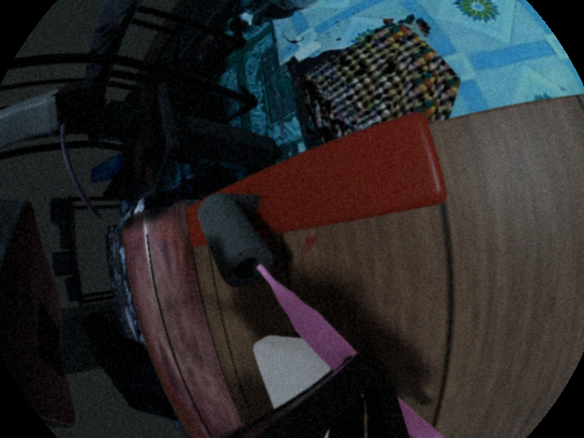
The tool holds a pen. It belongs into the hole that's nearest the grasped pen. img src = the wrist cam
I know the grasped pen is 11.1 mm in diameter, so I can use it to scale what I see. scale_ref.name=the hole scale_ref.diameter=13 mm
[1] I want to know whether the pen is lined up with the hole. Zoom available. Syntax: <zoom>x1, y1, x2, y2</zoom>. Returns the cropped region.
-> <zoom>200, 200, 340, 340</zoom>
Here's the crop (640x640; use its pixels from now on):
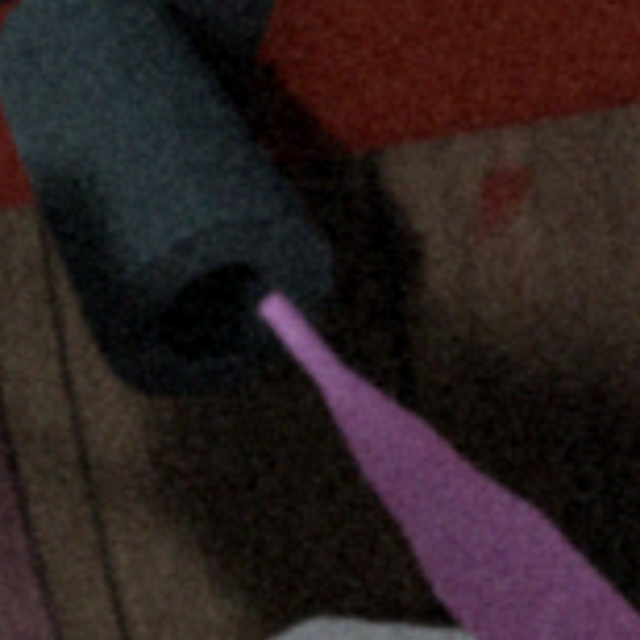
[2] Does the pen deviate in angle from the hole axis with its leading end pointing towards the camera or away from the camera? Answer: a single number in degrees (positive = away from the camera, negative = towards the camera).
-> -13
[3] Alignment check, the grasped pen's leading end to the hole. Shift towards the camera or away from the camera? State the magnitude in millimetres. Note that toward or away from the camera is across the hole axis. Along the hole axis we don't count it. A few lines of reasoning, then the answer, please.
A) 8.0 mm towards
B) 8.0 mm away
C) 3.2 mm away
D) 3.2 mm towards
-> Leading end at [271, 303], hole at [221, 313]
Gap along the axis ≈ 4.3 mm
Pushed straight in, it lands at [252, 271]
Its miss has a component of 20.5 px towards the camera
Scale that way ≈ 6.47 px/mm
Offset = 20.5 / 6.47 = 3.2 mm
So: C
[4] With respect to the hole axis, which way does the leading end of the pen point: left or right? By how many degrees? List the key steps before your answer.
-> Leading end at [271, 303]
30 mm back along its center line: [488, 554]
If it were straight, that would be at [444, 565]
The difference has a component of 45.9 px right
At about 12.53 px/mm, that's 45.9 / 12.53 = 3.7 mm
Its tail end leans asin(3.7 / 30) = 7° that way, so its leading end points left
So: 7° left
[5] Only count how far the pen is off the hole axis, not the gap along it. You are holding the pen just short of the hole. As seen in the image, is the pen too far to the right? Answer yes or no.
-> Yes
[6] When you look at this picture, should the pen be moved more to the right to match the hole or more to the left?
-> left
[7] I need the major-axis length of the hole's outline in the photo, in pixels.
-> 133
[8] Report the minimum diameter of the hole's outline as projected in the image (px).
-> 82
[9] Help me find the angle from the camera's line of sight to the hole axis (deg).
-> 52
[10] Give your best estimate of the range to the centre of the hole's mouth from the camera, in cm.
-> 9.8 cm
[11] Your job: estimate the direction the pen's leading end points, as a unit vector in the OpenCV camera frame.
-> [-0.64, -0.63, 0.44]
